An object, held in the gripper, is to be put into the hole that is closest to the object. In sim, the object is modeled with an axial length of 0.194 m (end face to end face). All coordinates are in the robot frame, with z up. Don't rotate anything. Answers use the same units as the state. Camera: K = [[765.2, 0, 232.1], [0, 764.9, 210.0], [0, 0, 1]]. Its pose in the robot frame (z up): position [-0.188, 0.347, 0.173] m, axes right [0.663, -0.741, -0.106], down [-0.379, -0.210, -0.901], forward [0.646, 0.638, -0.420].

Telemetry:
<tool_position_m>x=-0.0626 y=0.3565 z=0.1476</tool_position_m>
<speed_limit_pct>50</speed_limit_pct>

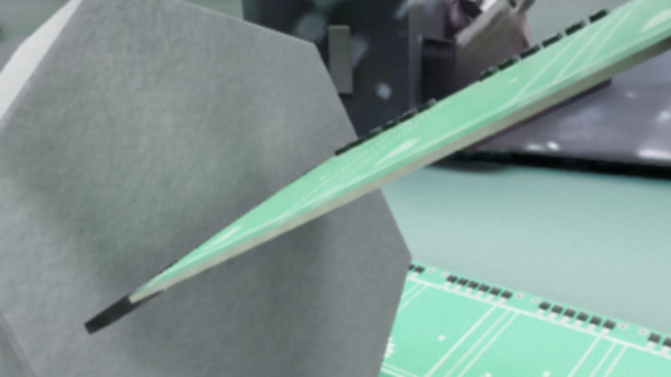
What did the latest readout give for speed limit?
50%
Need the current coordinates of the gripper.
x=-0.0626 y=0.3565 z=0.1476
